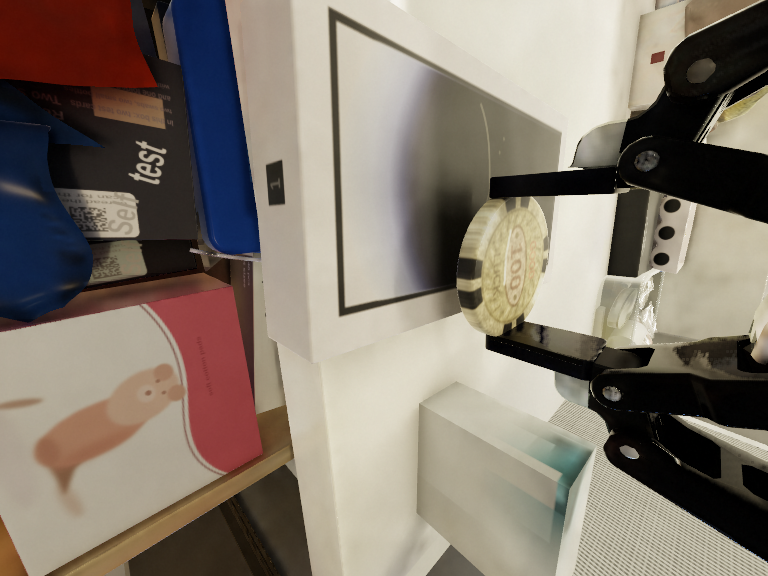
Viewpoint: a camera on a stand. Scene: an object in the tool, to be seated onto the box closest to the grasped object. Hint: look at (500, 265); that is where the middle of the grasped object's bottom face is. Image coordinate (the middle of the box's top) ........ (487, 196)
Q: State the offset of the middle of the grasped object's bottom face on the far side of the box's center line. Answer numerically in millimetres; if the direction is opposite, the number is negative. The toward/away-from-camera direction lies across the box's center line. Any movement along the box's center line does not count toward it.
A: -6.2
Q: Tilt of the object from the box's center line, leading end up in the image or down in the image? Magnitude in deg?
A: up, 1.1°
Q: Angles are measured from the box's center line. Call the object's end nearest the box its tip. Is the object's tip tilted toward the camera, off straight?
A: No.
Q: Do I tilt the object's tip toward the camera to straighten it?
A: Yes.
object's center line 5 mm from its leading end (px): (511, 266)
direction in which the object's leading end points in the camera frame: [-0.65, -0.17, 0.74]
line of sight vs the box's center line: 60.9°
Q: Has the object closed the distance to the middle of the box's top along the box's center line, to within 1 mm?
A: no
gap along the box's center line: 11.4 mm
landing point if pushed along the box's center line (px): (474, 262)
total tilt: 2.6°
